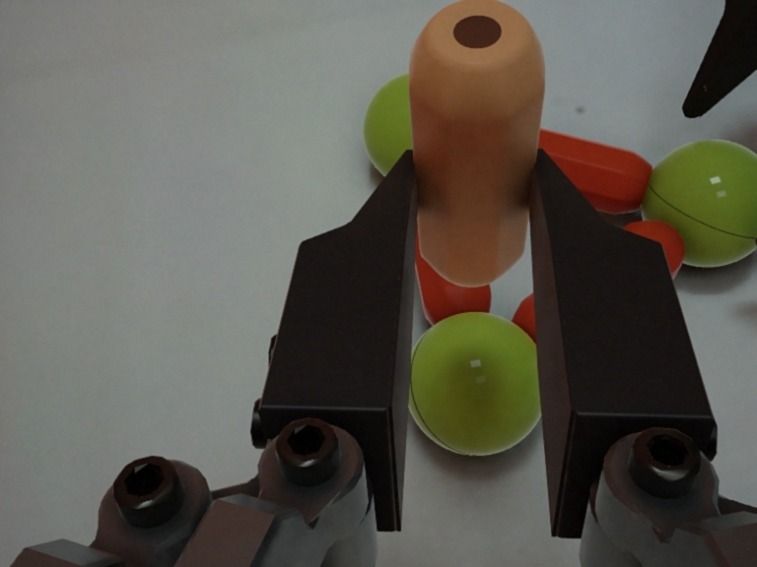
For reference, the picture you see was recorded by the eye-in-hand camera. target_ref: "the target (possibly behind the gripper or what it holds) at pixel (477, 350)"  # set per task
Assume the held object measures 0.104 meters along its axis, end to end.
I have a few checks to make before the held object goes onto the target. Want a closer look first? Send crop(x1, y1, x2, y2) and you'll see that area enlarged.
crop(350, 190, 620, 460)
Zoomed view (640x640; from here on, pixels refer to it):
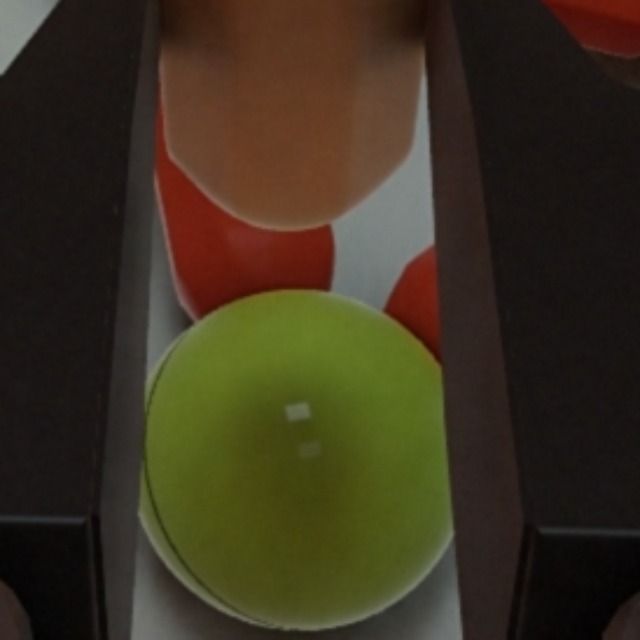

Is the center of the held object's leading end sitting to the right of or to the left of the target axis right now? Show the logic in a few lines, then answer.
Leading end at [282, 330], target at [303, 380]
Gap along the axis ≈ 16.3 mm
Pushed straight on, it lands at [278, 414]
Its miss has a component of 23.1 px to the left
Scale that way ≈ 10.66 px/mm
Offset = 23.1 / 10.66 = 2.2 mm
Answer: Left

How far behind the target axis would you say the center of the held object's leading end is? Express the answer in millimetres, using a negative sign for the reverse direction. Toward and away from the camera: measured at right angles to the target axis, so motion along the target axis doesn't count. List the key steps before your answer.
Leading end at [282, 330], target at [303, 380]
Gap along the axis ≈ 16.3 mm
Pushed straight on, it lands at [278, 414]
Its miss has a component of 34.9 px toward the viewer
Scale that way ≈ 9.48 px/mm
Offset = 34.9 / 9.48 = 3.7 mm
Answer: -3.7

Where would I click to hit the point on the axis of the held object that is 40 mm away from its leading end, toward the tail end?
[289, 51]

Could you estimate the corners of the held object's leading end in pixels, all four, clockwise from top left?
[114, 329], [282, 189], [453, 332], [283, 485]

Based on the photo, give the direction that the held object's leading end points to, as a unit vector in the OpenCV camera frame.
[0.08, 0.53, 0.84]

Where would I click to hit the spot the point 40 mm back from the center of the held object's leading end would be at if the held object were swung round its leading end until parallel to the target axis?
[297, 51]

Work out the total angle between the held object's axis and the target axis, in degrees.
1 degree
